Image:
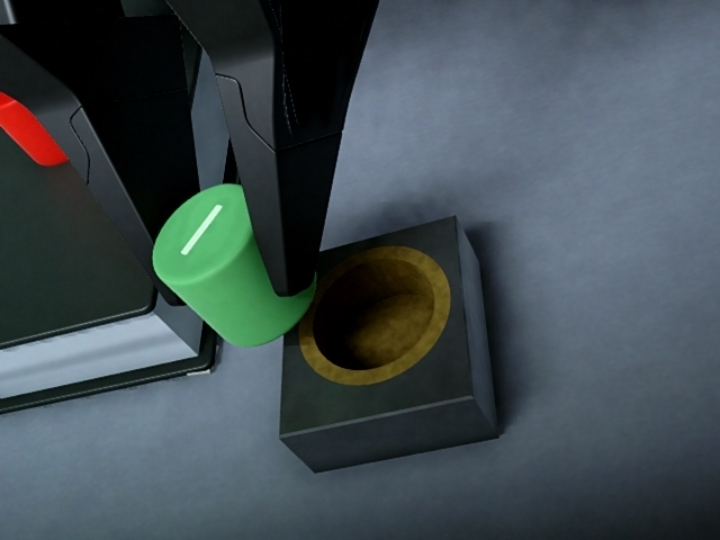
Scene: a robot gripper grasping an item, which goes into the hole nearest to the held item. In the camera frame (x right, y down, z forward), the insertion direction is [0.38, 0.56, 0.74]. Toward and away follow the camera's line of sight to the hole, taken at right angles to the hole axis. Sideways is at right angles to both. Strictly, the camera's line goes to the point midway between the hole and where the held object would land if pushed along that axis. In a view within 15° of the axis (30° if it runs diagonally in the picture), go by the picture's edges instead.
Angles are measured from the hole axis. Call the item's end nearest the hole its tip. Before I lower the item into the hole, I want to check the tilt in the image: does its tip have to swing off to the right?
No
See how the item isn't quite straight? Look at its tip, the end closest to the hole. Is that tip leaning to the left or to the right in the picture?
Right
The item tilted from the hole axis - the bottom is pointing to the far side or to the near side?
near side
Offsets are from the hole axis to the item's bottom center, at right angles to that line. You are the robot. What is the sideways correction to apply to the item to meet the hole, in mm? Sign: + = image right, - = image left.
+18.5 mm
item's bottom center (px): (268, 299)
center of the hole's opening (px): (372, 312)
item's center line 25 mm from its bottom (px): (210, 238)
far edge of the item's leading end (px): (247, 269)
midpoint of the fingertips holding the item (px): (248, 295)
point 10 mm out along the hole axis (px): (357, 290)
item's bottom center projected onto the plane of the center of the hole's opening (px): (294, 331)
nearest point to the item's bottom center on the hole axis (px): (349, 279)
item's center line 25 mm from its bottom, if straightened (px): (218, 240)
